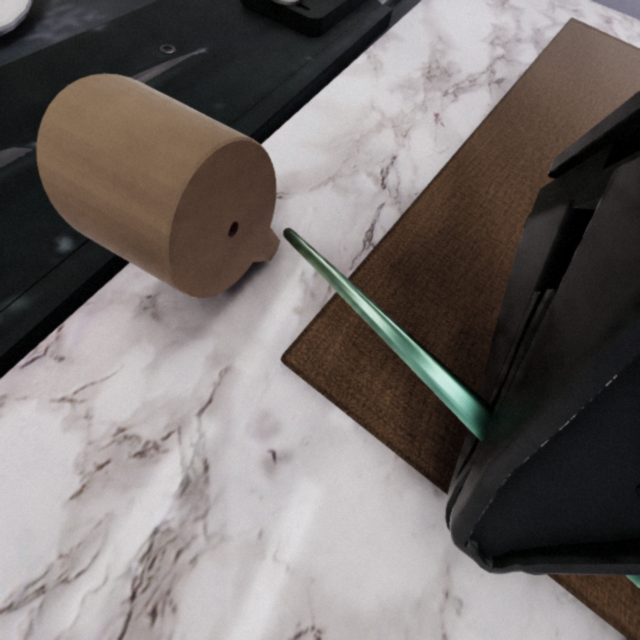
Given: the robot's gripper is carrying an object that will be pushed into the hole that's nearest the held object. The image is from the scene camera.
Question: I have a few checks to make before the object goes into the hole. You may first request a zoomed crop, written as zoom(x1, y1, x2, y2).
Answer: zoom(190, 170, 360, 340)
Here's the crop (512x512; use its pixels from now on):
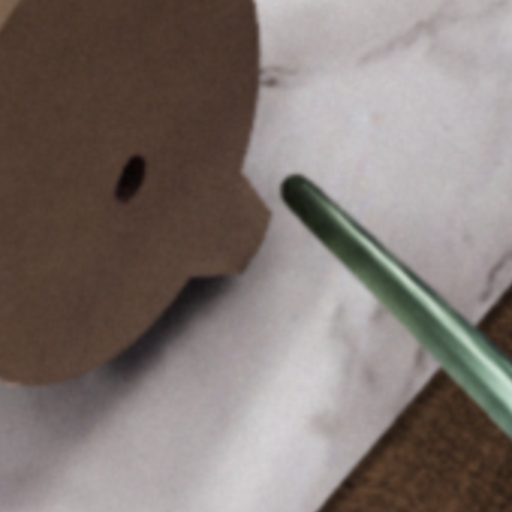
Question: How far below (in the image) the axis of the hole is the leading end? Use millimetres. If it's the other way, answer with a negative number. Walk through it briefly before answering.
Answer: Leading end at [285, 181], hole at [131, 179]
Gap along the axis ≈ 15.2 mm
Pushed straight in, it lands at [143, 104]
Its miss has a component of 72.0 px toward the top of the picture
Scale that way ≈ 10.87 px/mm
Offset = 72.0 / 10.87 = 6.6 mm
So: -6.6
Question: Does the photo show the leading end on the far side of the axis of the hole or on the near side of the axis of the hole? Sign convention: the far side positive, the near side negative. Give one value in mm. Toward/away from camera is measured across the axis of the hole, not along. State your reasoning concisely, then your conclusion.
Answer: Leading end at [285, 181], hole at [131, 179]
Gap along the axis ≈ 15.2 mm
Pushed straight in, it lands at [143, 104]
Its miss has a component of 18.7 px to the near side
Scale that way ≈ 6.0 px/mm
Offset = 18.7 / 6.0 = 3.1 mm
So: -3.1
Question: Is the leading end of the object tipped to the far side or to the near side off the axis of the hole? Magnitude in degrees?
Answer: far side, 6 deg
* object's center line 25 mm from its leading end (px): [486, 372]
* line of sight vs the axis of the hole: 60 deg
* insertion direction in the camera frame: [-0.87, -0.49, 0.09]
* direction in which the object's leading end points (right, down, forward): [-0.70, -0.70, 0.13]
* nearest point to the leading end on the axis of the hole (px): [264, 252]
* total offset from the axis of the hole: 7.3 mm
